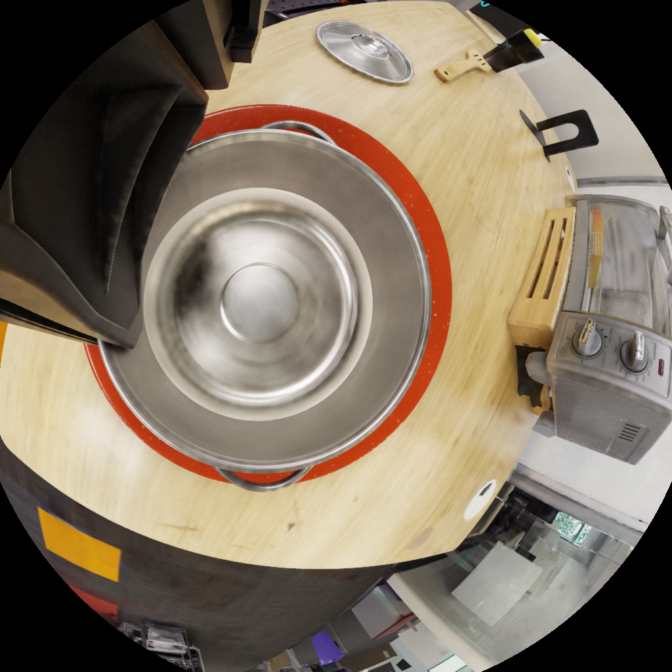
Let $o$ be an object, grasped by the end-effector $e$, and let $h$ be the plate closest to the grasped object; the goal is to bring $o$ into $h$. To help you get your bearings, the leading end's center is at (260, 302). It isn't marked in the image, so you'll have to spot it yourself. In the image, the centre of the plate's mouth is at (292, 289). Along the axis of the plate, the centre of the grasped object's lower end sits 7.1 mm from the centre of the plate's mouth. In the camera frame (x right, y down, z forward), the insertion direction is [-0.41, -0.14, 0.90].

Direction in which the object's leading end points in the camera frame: [-0.40, -0.05, 0.91]
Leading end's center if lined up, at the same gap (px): (295, 289)
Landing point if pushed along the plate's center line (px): (259, 302)
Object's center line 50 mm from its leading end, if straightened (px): (279, 304)
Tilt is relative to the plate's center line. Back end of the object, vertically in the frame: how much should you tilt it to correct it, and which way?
5°, down
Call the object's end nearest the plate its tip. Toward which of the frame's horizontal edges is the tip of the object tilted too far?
Toward the bottom edge
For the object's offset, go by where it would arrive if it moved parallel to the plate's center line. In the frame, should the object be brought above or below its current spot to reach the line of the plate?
Above
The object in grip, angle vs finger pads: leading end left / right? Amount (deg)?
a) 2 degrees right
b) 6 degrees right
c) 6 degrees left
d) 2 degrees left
d
